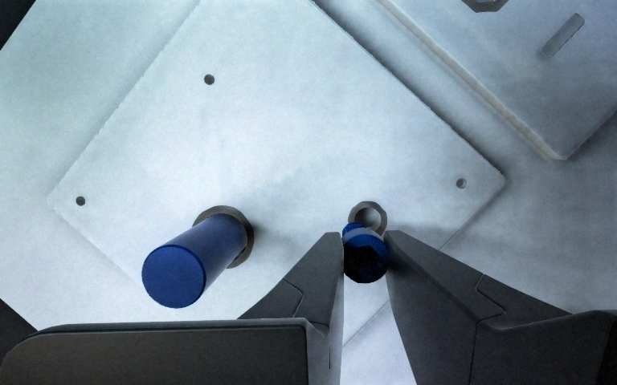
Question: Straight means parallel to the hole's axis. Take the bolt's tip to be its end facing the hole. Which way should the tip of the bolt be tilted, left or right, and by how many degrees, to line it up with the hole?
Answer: Right, 3.3 degrees
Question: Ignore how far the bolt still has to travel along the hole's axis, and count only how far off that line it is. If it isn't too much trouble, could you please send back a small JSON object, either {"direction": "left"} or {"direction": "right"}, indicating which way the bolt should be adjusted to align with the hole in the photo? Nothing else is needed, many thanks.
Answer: {"direction": "right"}
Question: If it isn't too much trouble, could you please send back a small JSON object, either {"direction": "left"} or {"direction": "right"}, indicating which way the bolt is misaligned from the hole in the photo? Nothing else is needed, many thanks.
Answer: {"direction": "left"}
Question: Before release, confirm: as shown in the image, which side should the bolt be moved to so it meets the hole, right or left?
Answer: Right
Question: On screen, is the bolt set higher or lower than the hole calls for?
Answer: lower
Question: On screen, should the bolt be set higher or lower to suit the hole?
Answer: higher
